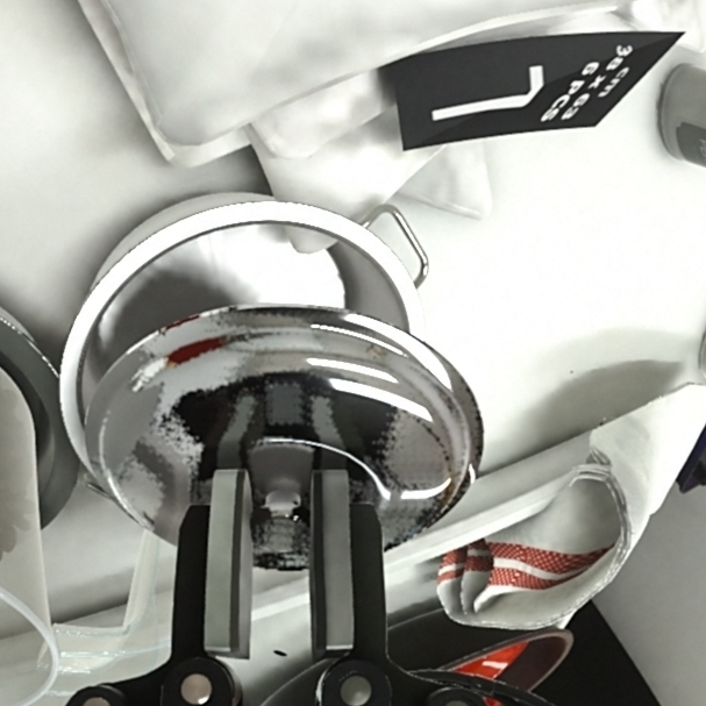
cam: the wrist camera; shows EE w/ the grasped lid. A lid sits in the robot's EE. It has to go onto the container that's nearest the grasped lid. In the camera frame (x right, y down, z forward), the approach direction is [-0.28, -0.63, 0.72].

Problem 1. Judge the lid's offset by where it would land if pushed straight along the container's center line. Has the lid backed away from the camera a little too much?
Yes
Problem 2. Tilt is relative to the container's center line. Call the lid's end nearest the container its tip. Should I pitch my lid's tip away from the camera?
Yes.
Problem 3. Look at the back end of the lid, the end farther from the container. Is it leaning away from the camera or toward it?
Away
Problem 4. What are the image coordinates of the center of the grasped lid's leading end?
(283, 470)
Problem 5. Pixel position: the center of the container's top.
(255, 392)
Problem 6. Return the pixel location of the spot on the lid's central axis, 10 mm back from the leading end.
(283, 504)
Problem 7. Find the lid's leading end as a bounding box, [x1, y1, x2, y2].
[85, 300, 483, 562]
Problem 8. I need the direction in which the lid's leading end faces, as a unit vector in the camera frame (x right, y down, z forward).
[0.03, -0.76, 0.65]
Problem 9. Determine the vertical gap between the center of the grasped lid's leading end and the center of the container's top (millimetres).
20.8
